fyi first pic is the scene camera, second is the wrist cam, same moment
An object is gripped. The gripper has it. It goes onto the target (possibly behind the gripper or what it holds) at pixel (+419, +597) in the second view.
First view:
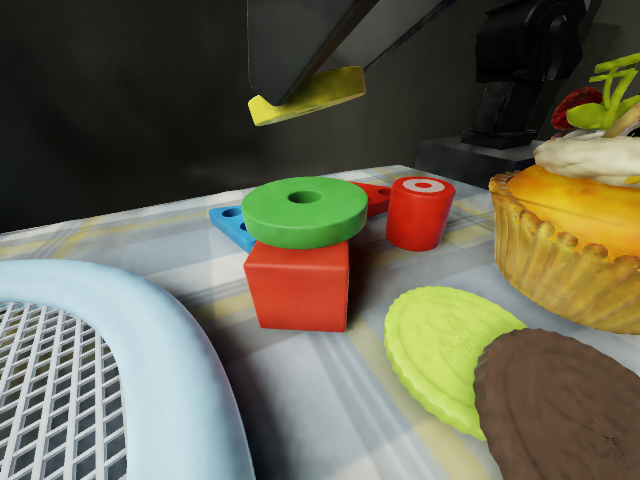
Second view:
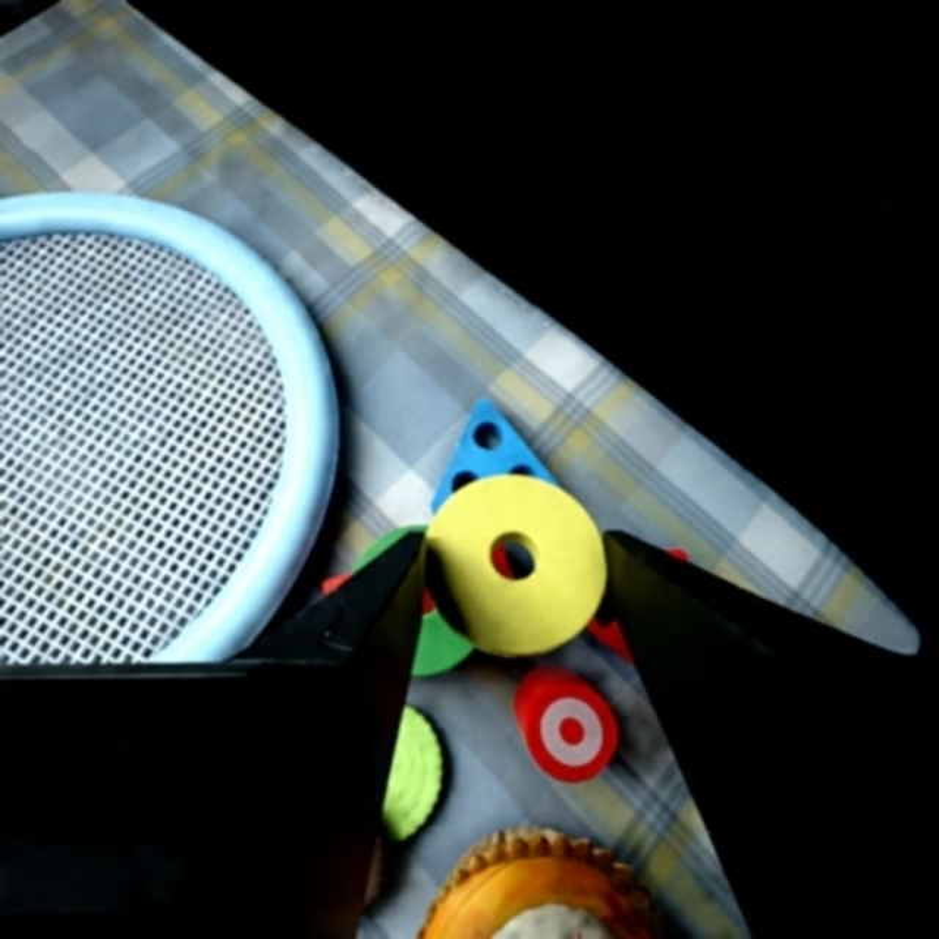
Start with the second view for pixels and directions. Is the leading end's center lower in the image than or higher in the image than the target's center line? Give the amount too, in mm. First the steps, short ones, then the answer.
Leading end at (511, 564), target at (419, 597)
Gap along the axis ≈ 24.3 mm
Pushed straight on, it lands at (502, 568)
Its miss has a component of 29.0 px up in the image
Scale that way ≈ 3.39 px/mm
Offset = 29.0 / 3.39 = 8.6 mm
Answer: higher, 8.6 mm
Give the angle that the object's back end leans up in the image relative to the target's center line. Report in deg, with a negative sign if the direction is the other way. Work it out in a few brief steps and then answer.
Leading end at (511, 564)
10 mm back along its center line: (516, 552)
If it were straight, that would be at (516, 562)
The difference has a component of 10.6 px up in the image
At about 4.35 px/mm, that's 10.6 / 4.35 = 2.4 mm
Its back end leans asin(2.4 / 10) = 14° that way, so its leading end points down in the image
Answer: 14
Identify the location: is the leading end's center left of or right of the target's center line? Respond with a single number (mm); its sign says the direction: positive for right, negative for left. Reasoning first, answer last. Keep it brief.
Leading end at (511, 564), target at (419, 597)
Gap along the axis ≈ 24.3 mm
Pushed straight on, it lands at (502, 568)
Its miss has a component of 83.5 px right
Scale that way ≈ 3.29 px/mm
Offset = 83.5 / 3.29 = 25.4 mm
Answer: 25.4
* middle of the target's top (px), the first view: (305, 195)
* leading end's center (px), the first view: (309, 110)
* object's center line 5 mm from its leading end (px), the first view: (306, 96)
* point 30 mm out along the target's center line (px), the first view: (298, 94)
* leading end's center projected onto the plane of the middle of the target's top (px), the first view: (312, 172)
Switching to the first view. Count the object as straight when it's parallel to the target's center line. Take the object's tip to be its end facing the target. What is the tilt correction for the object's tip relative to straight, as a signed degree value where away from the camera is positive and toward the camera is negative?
+6°
